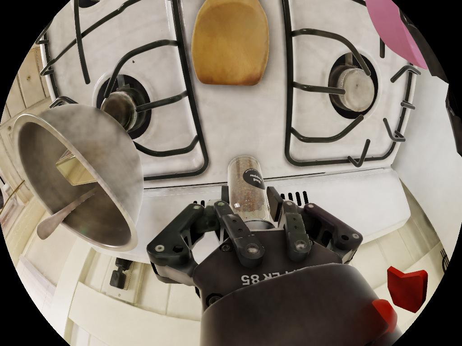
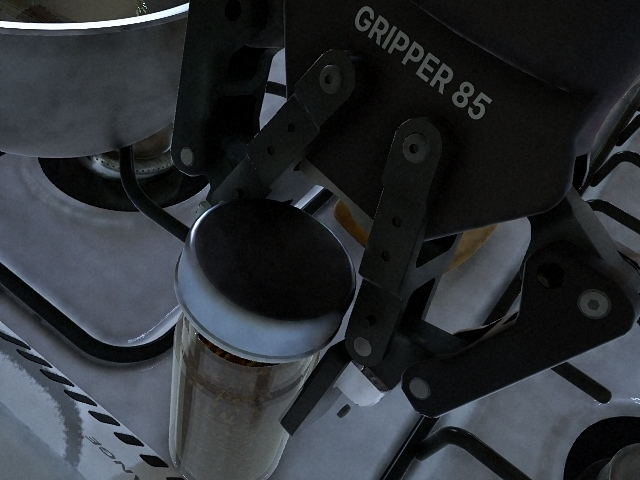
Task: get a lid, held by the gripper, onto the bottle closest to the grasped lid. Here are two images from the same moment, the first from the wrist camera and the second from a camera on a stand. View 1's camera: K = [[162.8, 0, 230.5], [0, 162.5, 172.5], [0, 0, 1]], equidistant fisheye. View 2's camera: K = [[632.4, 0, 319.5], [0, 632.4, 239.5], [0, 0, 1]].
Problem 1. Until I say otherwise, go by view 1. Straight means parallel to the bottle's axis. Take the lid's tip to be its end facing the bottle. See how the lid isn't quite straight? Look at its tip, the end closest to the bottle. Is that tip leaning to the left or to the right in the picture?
Left
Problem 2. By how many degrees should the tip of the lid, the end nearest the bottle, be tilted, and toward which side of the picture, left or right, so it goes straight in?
3° to the right
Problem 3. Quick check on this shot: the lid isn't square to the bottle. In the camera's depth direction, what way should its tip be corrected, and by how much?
Toward the camera, 9°
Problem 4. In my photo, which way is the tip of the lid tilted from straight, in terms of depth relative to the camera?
Away from the camera
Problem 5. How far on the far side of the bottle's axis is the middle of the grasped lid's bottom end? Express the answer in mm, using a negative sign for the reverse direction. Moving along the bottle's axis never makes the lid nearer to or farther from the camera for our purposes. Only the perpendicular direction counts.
0.1
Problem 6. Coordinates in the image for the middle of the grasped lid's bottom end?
[251, 235]
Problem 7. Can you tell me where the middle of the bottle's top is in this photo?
[250, 227]
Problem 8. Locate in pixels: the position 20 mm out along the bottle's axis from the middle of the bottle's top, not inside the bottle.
[251, 246]
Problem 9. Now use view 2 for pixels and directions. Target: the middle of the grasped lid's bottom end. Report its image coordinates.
[260, 290]
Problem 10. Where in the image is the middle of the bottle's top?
[255, 309]
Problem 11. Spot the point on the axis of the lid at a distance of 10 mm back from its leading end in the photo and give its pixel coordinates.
[271, 265]
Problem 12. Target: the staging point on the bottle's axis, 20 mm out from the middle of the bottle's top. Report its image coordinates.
[264, 265]
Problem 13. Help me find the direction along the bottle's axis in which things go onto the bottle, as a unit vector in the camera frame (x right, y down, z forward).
[-0.20, 0.64, 0.75]
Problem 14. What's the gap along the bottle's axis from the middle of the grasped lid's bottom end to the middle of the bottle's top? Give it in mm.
9.5 mm
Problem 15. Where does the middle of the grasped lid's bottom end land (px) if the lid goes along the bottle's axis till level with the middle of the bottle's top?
[256, 310]
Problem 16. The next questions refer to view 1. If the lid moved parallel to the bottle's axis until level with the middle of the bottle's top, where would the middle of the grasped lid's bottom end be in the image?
[250, 227]
